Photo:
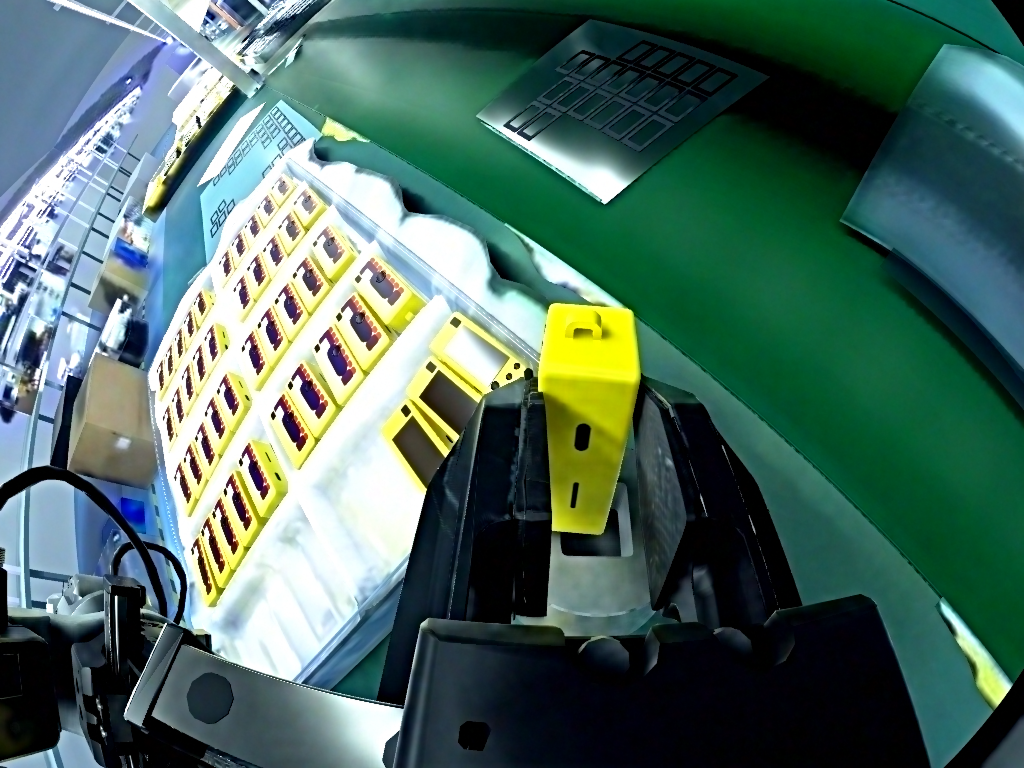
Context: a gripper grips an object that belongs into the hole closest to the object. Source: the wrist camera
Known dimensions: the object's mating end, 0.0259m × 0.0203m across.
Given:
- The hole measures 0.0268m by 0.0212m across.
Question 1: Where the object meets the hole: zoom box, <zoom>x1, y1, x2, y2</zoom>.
<zoom>400, 170, 810, 580</zoom>
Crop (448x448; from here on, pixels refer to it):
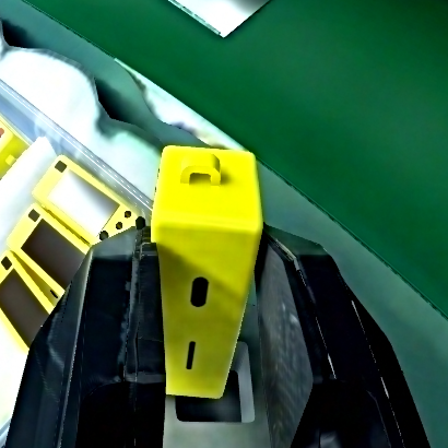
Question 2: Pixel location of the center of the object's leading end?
[187, 359]
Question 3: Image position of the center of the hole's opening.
[213, 379]
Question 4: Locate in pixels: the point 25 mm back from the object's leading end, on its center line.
[195, 301]
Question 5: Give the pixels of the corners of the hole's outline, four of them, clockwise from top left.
[175, 339], [247, 341], [255, 422], [175, 421]
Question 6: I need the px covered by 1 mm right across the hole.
3.6
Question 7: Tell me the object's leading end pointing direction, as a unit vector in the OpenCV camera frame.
[0.03, 0.75, 0.66]
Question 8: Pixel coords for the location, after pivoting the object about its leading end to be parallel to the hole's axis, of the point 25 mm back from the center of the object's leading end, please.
[197, 301]
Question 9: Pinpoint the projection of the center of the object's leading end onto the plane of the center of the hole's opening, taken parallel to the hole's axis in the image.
[187, 362]
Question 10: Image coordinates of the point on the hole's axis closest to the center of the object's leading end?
[214, 376]
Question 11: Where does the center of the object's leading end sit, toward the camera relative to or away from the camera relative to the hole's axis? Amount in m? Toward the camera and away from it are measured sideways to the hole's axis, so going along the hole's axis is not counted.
away, 0.0038 m
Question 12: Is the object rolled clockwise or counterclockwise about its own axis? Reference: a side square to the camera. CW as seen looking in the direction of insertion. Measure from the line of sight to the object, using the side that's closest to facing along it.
counterclockwise
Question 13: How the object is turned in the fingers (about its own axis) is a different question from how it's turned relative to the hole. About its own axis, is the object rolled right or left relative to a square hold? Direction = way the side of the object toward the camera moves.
left
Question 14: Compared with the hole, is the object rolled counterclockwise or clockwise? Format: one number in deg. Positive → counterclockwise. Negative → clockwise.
-5
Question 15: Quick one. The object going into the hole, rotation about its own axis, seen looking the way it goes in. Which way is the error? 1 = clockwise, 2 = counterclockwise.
1
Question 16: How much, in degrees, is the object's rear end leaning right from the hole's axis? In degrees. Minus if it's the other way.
-1
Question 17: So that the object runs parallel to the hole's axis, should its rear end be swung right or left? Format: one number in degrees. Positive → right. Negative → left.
1
